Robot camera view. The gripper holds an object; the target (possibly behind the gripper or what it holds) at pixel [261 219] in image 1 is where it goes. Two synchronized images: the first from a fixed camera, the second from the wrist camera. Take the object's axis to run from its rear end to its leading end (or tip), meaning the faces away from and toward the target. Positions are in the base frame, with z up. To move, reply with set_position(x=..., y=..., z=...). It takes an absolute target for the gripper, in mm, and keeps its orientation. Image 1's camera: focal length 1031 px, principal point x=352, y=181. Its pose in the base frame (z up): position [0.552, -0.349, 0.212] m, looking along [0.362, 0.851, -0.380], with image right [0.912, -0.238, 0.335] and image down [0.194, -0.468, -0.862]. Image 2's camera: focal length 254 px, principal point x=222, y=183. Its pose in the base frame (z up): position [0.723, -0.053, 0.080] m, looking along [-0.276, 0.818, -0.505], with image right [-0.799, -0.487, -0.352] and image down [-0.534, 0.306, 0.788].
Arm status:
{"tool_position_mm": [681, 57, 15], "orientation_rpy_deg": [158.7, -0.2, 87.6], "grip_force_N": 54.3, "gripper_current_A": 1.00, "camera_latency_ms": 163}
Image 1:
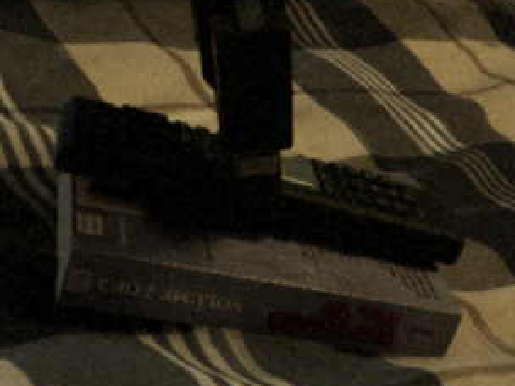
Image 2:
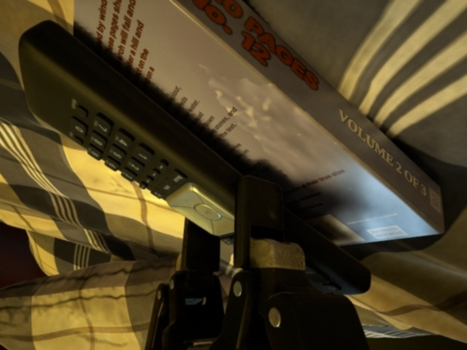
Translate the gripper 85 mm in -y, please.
set_position(x=681, y=-28, z=15)
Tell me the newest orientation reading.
[158.7, -0.2, 87.6]
